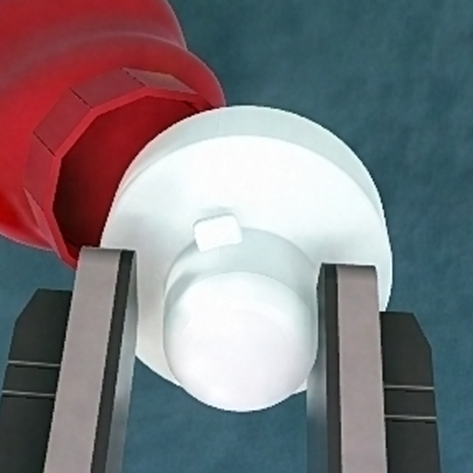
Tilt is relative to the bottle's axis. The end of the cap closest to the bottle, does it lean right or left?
It leans right.

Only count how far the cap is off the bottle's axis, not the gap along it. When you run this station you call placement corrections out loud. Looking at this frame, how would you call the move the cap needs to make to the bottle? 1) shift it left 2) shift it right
1
